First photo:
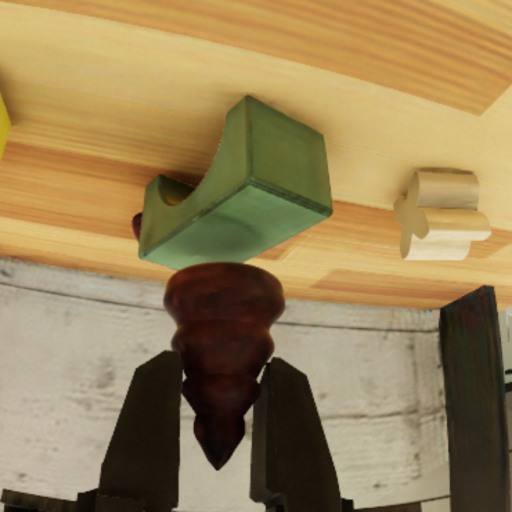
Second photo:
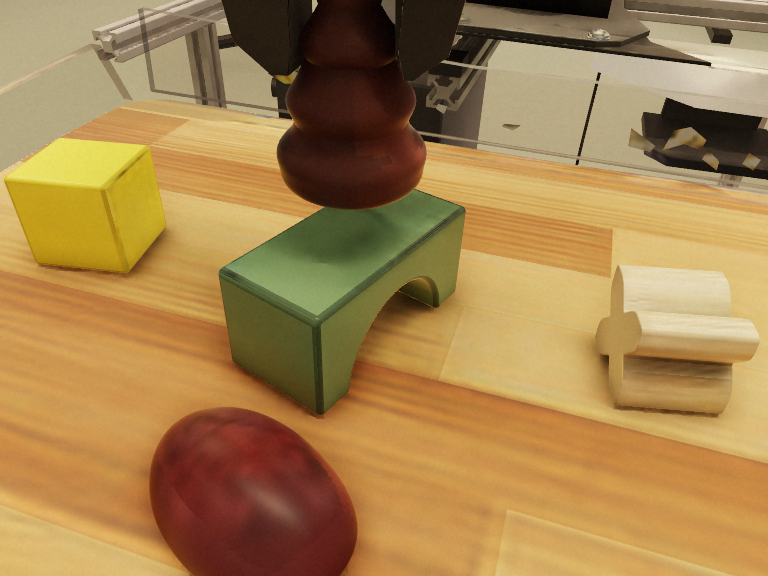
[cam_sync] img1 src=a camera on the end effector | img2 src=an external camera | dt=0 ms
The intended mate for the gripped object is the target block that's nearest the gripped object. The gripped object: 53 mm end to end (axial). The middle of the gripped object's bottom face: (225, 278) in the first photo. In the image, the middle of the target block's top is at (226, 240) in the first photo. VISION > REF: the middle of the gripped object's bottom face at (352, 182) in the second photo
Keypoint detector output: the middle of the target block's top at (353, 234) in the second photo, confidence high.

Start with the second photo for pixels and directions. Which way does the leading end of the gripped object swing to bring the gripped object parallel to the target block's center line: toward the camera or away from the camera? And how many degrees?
0.4° toward
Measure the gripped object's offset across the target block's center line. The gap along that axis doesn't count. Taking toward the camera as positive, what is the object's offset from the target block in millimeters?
-2.2 mm
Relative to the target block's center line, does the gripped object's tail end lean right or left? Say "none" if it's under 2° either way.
none
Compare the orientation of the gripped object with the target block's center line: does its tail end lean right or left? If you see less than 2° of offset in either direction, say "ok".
ok
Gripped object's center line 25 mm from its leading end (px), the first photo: (221, 366)
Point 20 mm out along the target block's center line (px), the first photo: (225, 305)
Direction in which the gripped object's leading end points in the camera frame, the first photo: [0.04, -0.84, 0.53]
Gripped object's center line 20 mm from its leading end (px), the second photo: (351, 97)
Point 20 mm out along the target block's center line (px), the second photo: (352, 157)
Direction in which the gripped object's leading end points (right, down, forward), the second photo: [-0.02, 0.79, 0.61]
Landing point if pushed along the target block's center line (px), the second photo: (352, 229)
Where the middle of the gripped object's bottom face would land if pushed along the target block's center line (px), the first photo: (226, 237)
